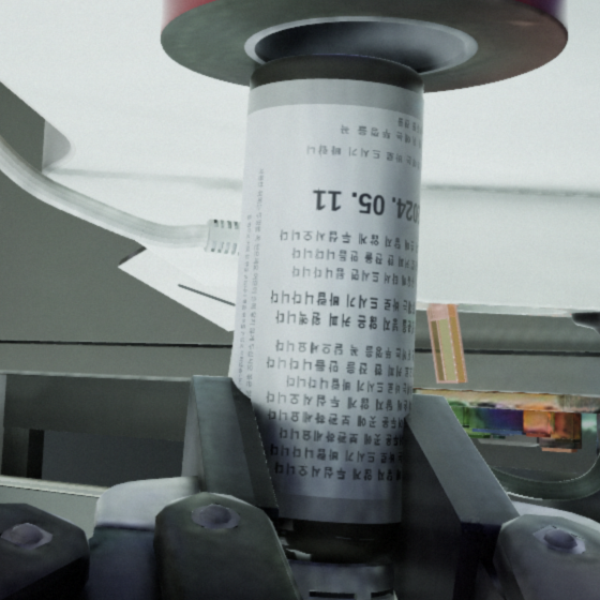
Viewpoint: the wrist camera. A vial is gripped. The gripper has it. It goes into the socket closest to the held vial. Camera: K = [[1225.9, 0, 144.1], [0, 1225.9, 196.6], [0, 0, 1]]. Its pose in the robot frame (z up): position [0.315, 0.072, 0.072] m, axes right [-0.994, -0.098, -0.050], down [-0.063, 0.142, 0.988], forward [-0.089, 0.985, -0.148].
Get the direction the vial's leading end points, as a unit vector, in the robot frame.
[-0.02, -0.02, -1.00]
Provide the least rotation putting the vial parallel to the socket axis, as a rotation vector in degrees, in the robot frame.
[1, -1, 0]
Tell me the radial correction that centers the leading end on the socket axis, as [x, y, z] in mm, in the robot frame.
[-0.5, -9.5, 0.0]
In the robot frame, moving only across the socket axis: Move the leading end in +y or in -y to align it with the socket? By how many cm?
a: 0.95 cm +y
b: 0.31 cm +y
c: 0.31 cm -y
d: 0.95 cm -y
d
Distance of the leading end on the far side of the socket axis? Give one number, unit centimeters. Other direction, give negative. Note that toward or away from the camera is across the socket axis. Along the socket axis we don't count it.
0.91
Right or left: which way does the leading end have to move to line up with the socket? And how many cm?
Right, 0.29 cm
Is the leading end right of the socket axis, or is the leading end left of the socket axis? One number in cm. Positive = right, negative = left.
-0.29
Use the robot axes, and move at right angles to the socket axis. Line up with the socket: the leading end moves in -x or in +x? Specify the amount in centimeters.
-x, 0.05 cm
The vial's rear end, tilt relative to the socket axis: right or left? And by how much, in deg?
Left, 1.3 deg
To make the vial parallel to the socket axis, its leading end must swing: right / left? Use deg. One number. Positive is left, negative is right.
1.3
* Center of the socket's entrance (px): (359, 51)
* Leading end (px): (336, 72)
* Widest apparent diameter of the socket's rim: 210 px
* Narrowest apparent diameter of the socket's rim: 56 px
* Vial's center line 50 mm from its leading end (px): (318, 440)
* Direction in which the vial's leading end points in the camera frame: [0.07, -0.99, 0.13]
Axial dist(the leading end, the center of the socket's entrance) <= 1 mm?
Yes
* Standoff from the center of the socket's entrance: 0.05 cm
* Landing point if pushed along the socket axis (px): (336, 68)
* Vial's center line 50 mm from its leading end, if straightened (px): (326, 441)
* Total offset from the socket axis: 0.96 cm
